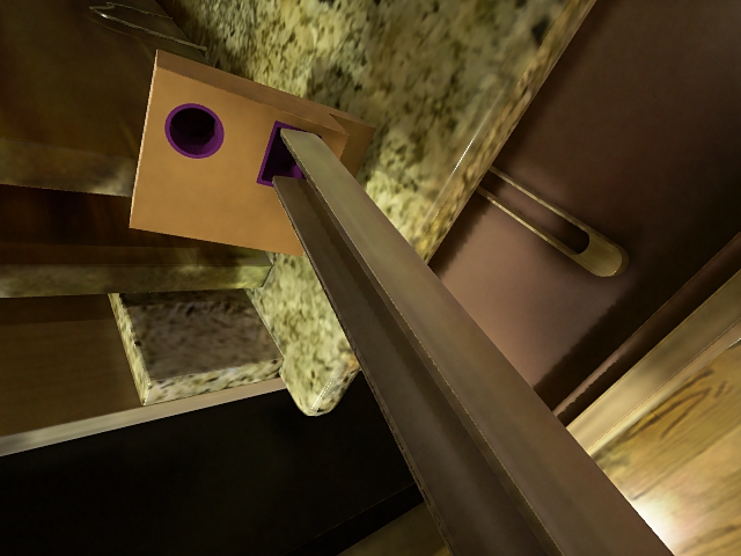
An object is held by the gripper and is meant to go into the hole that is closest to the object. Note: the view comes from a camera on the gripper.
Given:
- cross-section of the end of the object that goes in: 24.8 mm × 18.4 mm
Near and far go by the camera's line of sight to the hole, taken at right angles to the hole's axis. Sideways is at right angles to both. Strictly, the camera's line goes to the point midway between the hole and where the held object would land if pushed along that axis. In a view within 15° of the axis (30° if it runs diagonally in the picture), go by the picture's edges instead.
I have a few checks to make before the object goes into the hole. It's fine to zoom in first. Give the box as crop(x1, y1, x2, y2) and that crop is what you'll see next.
crop(140, 80, 340, 280)
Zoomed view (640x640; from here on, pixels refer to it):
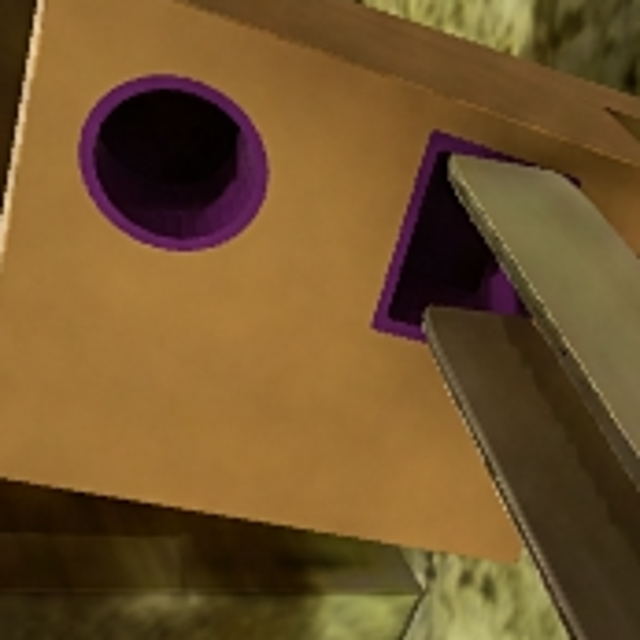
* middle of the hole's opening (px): (475, 254)
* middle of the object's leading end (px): (489, 247)
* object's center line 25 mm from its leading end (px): (534, 317)
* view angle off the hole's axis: 24 deg
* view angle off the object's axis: 24 deg
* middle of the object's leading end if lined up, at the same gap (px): (484, 270)
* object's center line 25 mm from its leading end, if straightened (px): (534, 318)
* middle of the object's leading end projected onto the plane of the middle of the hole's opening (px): (480, 231)
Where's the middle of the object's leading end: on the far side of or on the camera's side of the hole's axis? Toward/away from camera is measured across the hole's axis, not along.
camera's side
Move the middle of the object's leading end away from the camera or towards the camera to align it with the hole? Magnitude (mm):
2.6 mm away
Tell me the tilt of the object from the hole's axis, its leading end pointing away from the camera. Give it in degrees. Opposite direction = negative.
0
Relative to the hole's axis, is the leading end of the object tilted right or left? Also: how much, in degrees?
0 deg
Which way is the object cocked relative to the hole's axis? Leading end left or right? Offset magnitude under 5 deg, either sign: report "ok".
ok
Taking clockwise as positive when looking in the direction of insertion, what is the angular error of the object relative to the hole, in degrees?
-8°
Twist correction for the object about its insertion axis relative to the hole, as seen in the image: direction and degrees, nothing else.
clockwise 8°
